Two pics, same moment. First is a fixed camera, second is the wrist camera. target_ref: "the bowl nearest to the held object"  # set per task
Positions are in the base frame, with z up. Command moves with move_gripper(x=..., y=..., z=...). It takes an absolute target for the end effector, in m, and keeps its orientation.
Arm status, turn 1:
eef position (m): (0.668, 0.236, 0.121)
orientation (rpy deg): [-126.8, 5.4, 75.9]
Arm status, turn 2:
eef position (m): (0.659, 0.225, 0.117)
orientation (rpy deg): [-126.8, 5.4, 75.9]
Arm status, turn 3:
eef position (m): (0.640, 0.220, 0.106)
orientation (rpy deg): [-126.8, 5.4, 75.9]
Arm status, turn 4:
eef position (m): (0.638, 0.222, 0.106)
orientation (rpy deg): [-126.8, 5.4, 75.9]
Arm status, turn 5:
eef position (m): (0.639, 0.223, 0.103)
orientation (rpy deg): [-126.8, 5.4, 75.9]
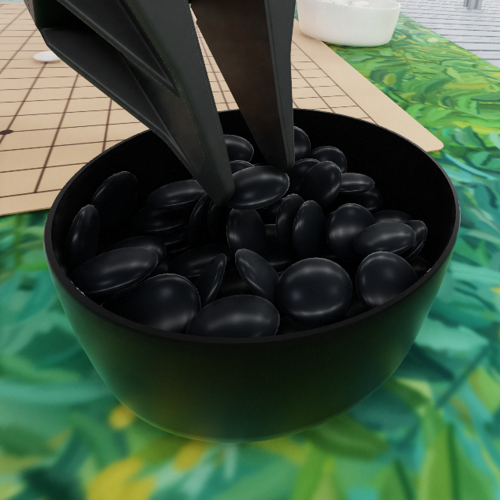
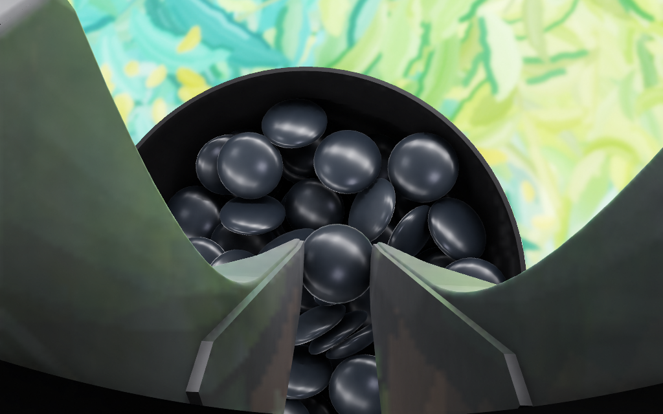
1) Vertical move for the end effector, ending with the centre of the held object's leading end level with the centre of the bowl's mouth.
move_gripper(x=0.639, y=0.223, z=0.100)

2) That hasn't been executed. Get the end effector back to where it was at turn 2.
move_gripper(x=0.659, y=0.225, z=0.117)
